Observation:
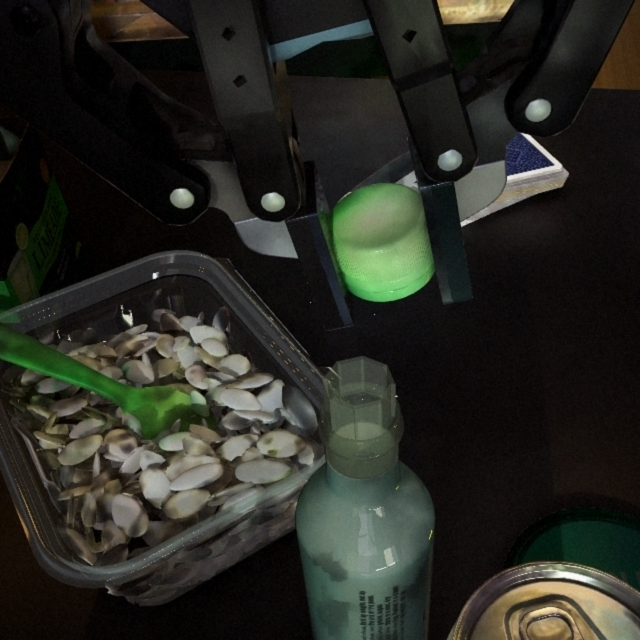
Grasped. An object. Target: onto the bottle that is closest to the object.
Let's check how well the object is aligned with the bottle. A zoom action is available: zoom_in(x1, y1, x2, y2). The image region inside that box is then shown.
zoom_in(220, 120, 590, 490)
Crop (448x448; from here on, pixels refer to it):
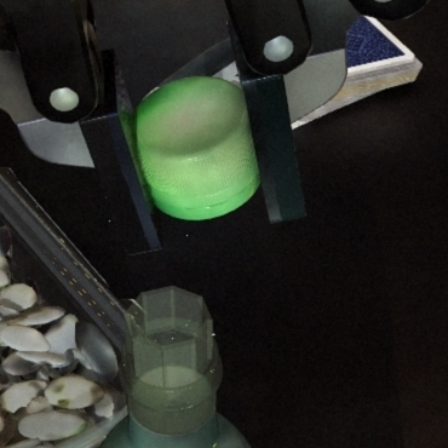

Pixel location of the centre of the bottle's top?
(168, 317)

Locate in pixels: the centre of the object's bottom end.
(204, 176)

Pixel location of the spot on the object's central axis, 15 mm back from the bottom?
(191, 125)

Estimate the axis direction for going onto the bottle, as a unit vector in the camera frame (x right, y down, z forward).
[0.07, 0.74, 0.67]

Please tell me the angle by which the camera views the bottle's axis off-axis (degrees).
43°

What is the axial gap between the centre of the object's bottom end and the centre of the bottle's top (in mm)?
36 mm

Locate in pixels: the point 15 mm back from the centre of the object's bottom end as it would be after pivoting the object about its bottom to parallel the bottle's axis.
(204, 118)

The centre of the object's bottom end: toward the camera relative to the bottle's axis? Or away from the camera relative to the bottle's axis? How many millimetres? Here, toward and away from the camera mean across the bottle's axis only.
Away, 7 mm

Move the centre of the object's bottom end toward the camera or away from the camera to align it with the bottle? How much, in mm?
Toward, 7 mm

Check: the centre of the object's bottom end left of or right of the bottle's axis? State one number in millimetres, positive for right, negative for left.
+9

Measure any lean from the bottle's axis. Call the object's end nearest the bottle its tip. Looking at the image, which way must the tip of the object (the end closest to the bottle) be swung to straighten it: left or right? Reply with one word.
left

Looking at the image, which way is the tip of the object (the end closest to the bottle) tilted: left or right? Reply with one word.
right

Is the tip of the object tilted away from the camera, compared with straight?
Yes

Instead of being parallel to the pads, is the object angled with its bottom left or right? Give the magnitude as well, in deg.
Left, 1°

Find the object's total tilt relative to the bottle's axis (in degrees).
12°
